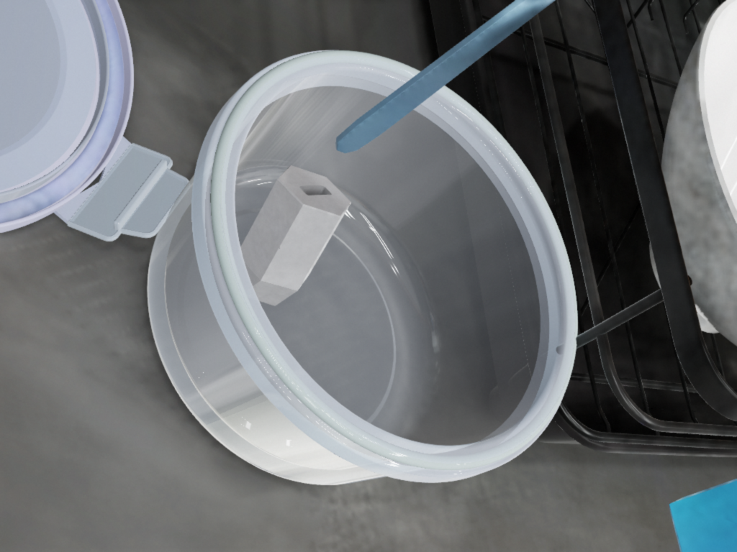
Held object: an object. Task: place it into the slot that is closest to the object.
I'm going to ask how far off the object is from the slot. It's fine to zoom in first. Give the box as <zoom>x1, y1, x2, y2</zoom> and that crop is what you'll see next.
<zoom>260, 40, 440, 220</zoom>
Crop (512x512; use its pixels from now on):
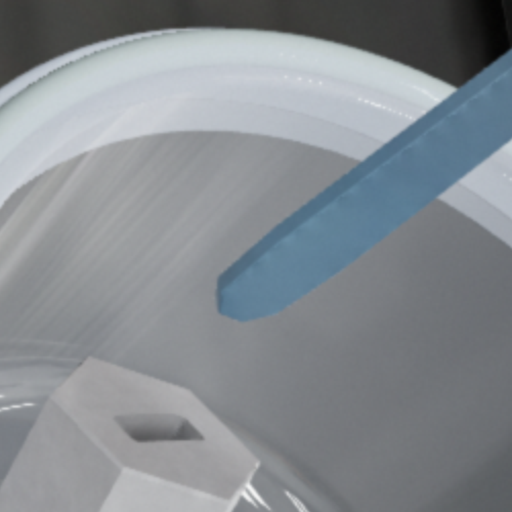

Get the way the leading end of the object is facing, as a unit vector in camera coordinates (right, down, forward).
[-0.70, 0.50, 0.51]

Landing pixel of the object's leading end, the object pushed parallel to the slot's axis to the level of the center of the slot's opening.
[160, 428]

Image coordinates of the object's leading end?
[226, 310]

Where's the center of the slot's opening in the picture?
[158, 427]

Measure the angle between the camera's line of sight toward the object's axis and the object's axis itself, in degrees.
62

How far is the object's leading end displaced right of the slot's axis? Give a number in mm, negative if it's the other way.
0.4

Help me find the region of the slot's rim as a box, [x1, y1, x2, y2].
[115, 413, 202, 441]

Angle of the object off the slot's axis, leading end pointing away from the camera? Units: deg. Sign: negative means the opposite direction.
7

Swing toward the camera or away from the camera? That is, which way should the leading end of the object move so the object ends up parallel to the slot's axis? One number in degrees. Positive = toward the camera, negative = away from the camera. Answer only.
7

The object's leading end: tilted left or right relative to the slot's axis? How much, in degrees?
19 degrees left

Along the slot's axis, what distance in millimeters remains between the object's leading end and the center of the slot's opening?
17.3 mm

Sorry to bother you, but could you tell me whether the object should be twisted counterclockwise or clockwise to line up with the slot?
Counterclockwise

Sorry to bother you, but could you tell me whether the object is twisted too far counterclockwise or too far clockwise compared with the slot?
Clockwise

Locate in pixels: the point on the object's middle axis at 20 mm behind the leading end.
[349, 212]
